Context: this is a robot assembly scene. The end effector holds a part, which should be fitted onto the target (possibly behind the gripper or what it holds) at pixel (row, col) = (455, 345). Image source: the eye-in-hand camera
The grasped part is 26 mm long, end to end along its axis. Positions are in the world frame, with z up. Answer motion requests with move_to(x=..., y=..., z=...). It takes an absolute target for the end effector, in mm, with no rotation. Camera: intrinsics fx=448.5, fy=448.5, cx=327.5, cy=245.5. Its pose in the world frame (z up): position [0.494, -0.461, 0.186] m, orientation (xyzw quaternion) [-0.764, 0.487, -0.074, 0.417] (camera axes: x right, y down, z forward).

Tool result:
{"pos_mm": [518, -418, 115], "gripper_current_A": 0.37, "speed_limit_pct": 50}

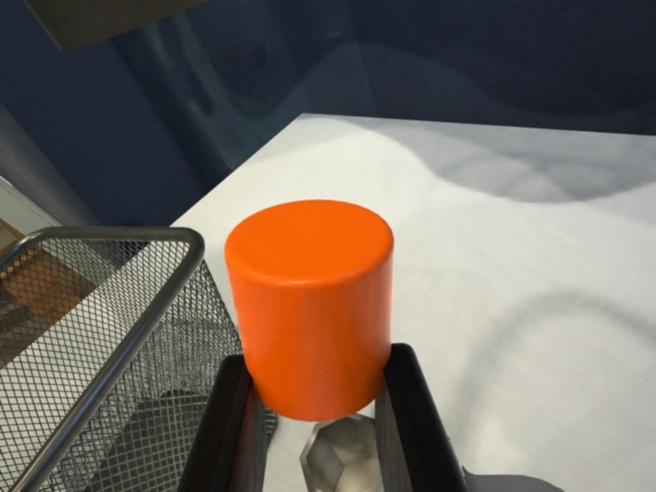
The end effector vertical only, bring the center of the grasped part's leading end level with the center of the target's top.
move_to(x=518, y=-418, z=91)

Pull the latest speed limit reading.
50%

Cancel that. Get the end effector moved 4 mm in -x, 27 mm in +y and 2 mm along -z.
move_to(x=514, y=-391, z=113)
